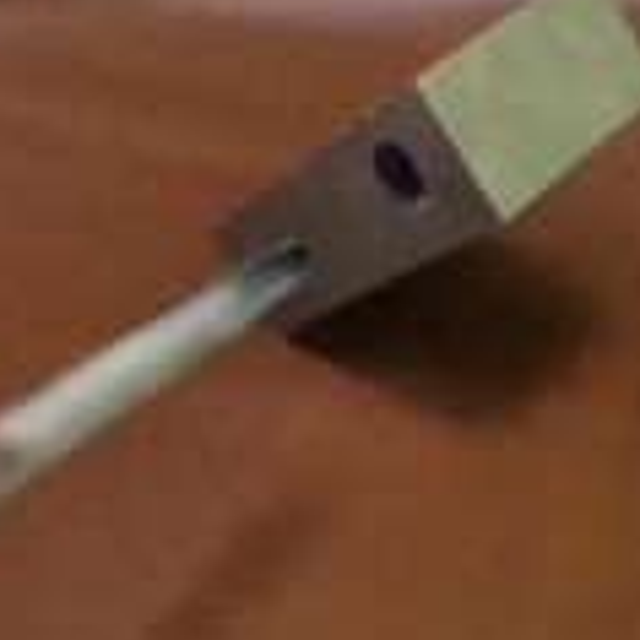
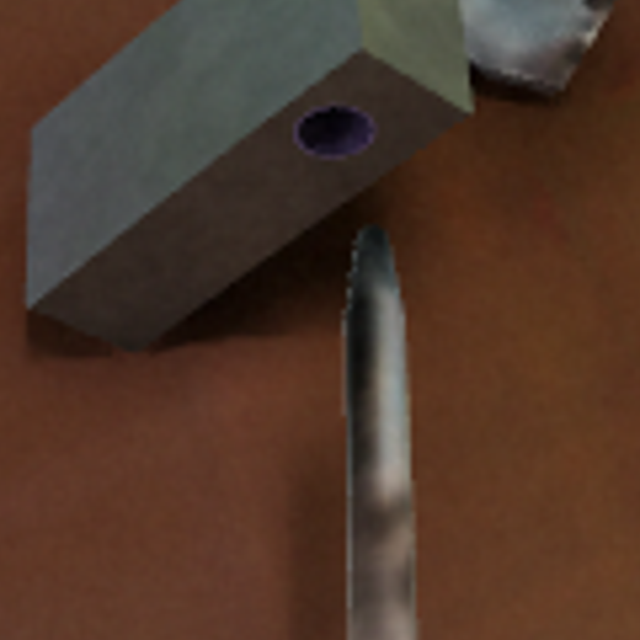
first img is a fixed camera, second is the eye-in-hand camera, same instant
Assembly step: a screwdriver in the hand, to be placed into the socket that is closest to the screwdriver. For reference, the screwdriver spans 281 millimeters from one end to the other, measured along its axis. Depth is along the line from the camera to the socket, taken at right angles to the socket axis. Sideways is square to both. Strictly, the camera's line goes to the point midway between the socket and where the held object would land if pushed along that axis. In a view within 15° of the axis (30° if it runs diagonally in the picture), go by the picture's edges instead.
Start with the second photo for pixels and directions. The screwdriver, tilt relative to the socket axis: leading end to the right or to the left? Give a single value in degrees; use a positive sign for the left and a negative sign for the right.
-1
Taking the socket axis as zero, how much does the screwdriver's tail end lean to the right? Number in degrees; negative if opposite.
-1
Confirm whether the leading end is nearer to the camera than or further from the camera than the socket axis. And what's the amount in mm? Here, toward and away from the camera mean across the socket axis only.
nearer, 3.0 mm
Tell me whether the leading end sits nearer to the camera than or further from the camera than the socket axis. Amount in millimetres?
nearer, 3.0 mm
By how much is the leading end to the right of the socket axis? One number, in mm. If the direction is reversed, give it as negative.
3.2
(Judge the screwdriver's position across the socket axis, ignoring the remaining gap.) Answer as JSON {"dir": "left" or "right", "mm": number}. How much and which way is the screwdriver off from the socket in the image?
{"dir": "right", "mm": 3.2}
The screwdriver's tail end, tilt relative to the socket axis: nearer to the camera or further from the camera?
nearer
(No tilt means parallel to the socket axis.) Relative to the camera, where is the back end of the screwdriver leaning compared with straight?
Toward the camera
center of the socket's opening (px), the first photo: [397, 175]
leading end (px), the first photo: [301, 255]
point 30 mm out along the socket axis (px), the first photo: [194, 340]
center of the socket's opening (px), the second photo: [334, 131]
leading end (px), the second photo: [372, 235]
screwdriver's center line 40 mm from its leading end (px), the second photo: [390, 547]
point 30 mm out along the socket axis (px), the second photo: [349, 351]
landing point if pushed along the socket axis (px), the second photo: [362, 111]
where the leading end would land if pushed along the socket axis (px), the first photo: [417, 163]
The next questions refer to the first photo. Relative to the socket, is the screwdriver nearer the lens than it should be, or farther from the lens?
Nearer
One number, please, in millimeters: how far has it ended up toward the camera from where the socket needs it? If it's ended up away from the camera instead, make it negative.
+4.3 mm
